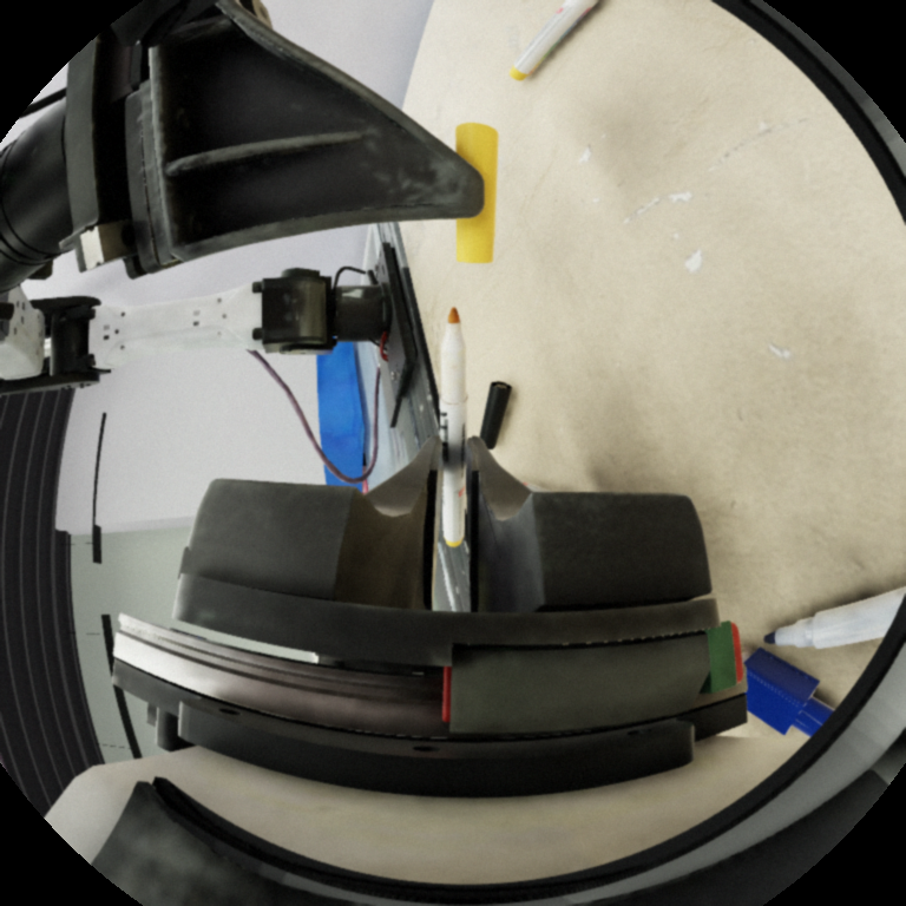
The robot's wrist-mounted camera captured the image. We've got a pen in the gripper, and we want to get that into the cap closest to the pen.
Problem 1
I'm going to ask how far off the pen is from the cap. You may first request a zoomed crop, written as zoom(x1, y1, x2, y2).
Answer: zoom(370, 200, 570, 400)
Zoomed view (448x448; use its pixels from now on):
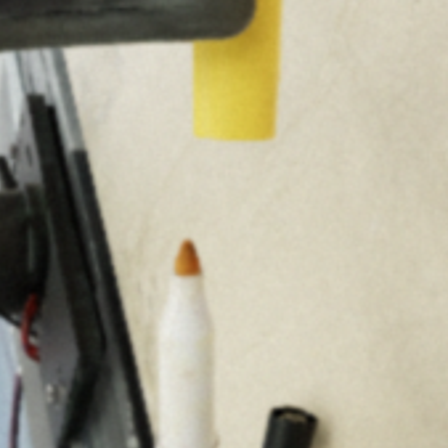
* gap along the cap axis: 13 mm
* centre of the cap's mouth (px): (234, 135)
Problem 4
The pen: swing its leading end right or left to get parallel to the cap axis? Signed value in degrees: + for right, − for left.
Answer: -0.2
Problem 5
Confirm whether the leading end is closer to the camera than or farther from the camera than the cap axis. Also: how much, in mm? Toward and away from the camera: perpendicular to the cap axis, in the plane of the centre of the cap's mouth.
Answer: Hard to tell from this view: probably between 11 mm closer and 2 mm farther. I'd look again from closer, or from another side.
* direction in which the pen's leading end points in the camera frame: [0.00, -0.67, -0.74]
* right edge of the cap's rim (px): (270, 137)
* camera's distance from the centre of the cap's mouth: 11.6 cm
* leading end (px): (187, 240)
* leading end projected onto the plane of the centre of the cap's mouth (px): (187, 140)
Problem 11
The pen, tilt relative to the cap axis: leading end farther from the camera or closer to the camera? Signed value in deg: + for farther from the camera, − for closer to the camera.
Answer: -11.9
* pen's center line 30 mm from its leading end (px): (187, 420)
